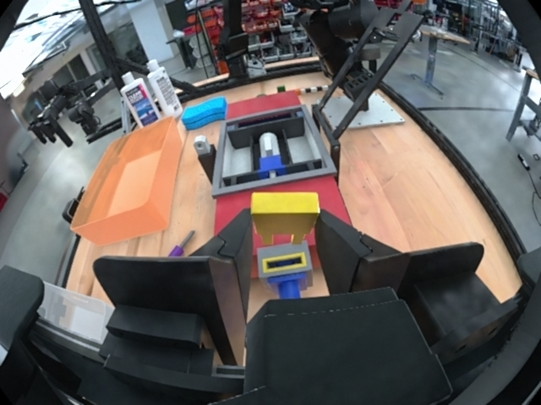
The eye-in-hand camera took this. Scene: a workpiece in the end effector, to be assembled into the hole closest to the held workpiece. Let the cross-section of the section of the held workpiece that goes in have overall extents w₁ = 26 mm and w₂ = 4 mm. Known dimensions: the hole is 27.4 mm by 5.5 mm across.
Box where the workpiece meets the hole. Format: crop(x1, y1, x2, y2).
crop(200, 120, 370, 290)
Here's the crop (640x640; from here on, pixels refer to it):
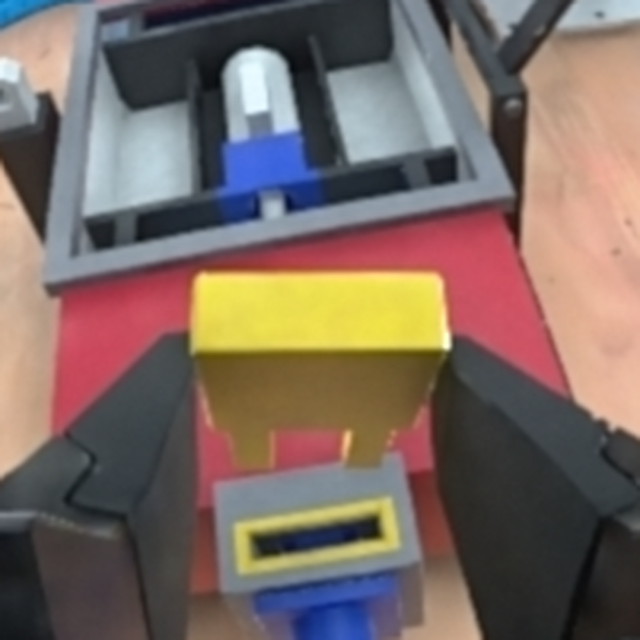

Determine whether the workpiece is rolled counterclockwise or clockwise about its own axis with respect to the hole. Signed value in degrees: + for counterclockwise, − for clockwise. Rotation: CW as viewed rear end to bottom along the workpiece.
-7

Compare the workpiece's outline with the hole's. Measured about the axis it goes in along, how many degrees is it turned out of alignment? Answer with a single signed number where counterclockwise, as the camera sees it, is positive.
-7 degrees

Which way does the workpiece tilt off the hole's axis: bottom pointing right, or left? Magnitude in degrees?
left, 6 degrees

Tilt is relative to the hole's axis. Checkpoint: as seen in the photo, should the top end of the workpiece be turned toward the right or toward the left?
left

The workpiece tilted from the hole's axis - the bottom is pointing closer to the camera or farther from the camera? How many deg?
farther, 13 degrees

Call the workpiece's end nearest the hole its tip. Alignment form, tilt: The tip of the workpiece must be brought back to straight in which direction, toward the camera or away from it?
The tip must be brought back 13° toward the camera.

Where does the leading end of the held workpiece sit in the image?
[307, 465]

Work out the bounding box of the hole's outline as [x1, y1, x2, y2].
[248, 510, 385, 560]

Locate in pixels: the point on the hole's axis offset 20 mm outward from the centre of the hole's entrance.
[302, 495]

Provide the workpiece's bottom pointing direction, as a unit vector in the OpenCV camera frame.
[0.02, 0.47, 0.88]

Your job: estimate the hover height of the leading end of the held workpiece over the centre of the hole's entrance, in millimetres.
28.0 mm

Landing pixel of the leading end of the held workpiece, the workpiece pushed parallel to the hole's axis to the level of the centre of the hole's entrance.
[325, 527]

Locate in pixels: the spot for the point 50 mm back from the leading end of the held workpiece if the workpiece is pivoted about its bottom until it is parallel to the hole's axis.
[256, 291]

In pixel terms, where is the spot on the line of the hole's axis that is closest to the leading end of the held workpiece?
[295, 476]
